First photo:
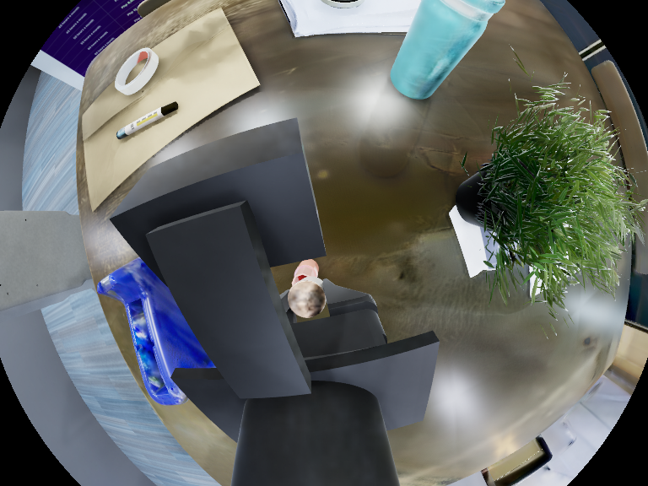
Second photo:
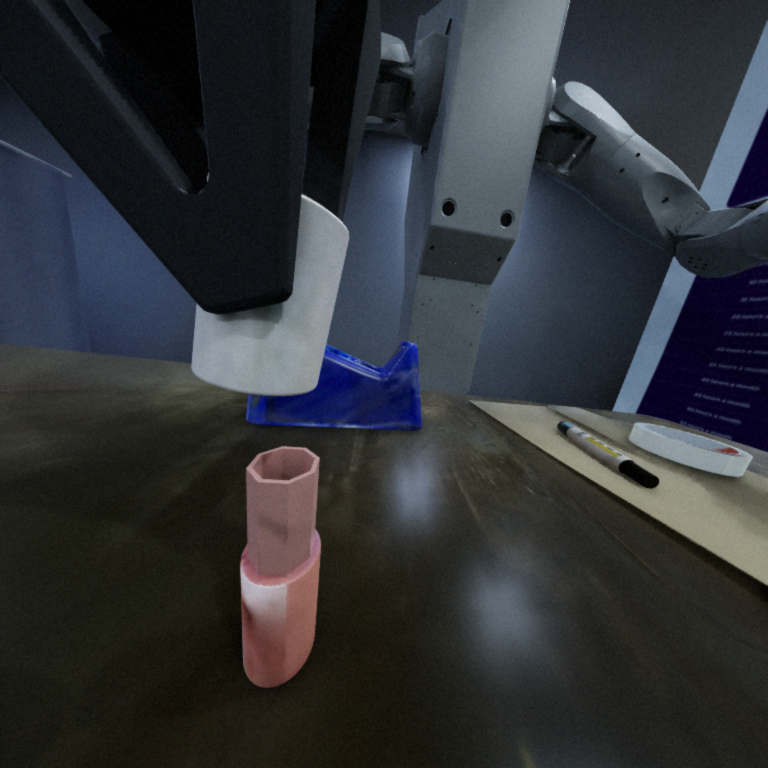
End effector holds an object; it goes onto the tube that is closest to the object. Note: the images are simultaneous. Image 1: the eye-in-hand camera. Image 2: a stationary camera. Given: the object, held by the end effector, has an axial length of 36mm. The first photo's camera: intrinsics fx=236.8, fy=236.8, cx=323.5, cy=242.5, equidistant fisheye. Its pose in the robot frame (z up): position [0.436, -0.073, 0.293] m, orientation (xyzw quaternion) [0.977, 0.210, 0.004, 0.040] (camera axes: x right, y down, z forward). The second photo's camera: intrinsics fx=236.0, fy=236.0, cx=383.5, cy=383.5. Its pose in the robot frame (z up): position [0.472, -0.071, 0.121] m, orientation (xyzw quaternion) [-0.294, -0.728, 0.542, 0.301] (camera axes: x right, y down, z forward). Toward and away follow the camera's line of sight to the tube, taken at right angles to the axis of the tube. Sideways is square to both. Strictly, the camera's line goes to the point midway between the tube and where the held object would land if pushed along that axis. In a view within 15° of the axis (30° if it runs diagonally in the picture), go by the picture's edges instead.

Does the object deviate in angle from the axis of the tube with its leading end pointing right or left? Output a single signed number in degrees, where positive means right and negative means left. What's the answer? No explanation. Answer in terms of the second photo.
-8
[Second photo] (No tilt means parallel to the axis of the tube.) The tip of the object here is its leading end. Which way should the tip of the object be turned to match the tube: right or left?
Right
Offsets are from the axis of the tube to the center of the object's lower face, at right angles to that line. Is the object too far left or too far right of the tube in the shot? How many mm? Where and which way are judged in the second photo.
Left, 6.2 mm
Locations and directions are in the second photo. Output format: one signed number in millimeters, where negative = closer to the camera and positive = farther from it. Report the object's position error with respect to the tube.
-8.2
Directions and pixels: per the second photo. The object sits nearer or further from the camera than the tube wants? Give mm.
Nearer, 8.2 mm.
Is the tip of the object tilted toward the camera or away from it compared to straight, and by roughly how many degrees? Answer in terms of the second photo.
Away from the camera, 4°
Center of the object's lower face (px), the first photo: x=311, y=292
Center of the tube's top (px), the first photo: x=302, y=283
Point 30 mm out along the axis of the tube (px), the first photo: x=299, y=292
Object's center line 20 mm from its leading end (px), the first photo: x=309, y=295
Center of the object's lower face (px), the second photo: x=261, y=376
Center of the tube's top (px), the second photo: x=285, y=462
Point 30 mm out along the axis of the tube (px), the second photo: x=287, y=367
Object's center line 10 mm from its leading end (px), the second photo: x=267, y=335
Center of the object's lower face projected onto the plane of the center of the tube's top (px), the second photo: x=261, y=482
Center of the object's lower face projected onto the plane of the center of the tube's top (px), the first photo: x=313, y=283
